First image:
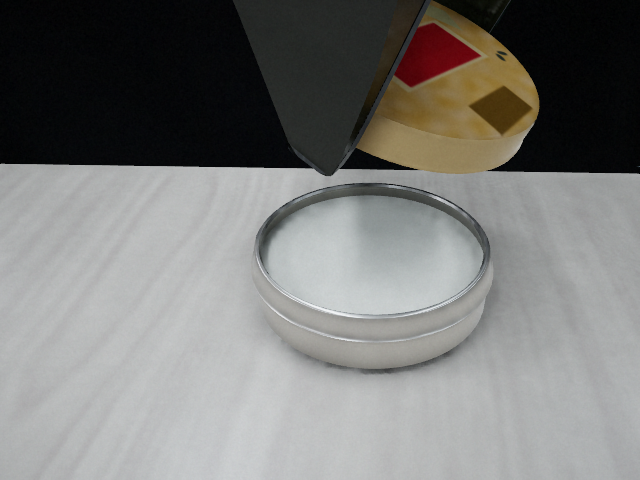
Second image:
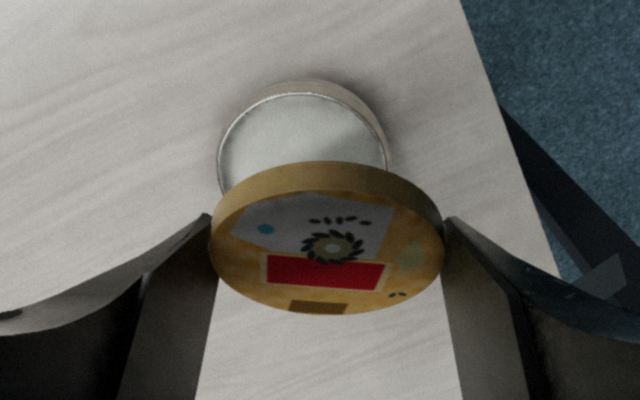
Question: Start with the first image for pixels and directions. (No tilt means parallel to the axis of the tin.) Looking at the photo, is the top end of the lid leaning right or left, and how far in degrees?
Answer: Right, 20°
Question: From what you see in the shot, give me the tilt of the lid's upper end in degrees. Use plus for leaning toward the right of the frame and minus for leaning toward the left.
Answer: 20°
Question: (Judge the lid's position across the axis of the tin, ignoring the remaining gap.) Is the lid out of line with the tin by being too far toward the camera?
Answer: No
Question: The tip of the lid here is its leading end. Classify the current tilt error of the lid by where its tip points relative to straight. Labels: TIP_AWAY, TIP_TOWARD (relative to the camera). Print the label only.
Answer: TIP_AWAY
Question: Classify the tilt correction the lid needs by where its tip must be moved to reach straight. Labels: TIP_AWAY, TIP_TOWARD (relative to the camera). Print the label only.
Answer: TIP_TOWARD
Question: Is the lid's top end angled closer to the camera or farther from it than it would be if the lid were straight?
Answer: It's angled closer to the camera.
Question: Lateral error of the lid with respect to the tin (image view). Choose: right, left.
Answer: Right
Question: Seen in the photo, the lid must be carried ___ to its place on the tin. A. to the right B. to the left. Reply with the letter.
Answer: B
